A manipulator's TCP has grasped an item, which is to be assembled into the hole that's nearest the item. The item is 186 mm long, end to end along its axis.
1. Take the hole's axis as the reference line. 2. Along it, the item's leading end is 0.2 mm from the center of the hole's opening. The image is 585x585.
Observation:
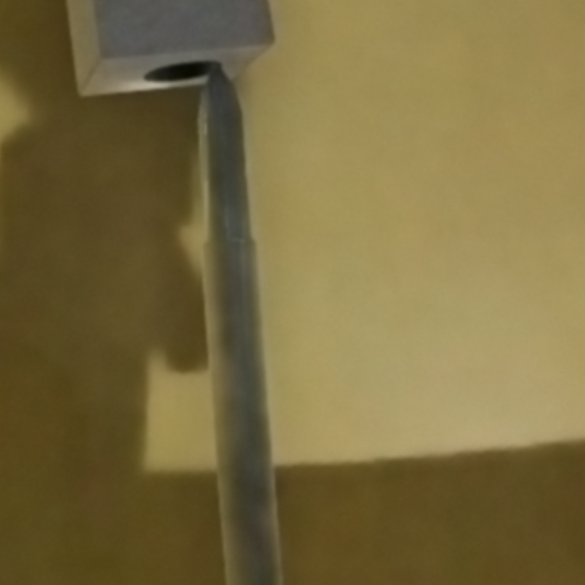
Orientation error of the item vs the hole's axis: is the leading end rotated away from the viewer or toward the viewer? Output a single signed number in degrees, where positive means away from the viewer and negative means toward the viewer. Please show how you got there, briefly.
If it were straight, the item would be seen about 78° from end-on
It's seen about 76° from end-on
Its tail end leans 78 - 76 = 2° toward the viewer, so its leading end points away from the viewer
Answer: 2
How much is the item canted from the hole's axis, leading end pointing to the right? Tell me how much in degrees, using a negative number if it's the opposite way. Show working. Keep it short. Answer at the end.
Leading end at (216, 69)
50 mm back along its center line: (245, 474)
If it were straight, that would be at (284, 467)
The difference has a component of 38.9 px to the left
At about 8.23 px/mm, that's 38.9 / 8.23 = 4.7 mm
Its tail end leans asin(4.7 / 50) = 5° that way, so its leading end points to the right
Answer: 5
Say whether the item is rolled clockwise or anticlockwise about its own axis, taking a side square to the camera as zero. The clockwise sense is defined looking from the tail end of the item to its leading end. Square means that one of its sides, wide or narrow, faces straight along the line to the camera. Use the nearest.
clockwise
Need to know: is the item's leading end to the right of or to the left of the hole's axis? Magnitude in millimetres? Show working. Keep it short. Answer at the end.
Leading end at (216, 69), hole at (182, 72)
Gap along the axis ≈ 0.2 mm
Pushed straight in, it lands at (216, 67)
Its miss has a component of 34.1 px to the right
Scale that way ≈ 8.04 px/mm
Offset = 34.1 / 8.04 = 4.2 mm
Answer: 4.2 mm right
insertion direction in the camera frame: [-0.17, -0.98, 0.14]
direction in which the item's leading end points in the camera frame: [-0.07, -0.98, 0.17]
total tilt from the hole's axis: 6 degrees
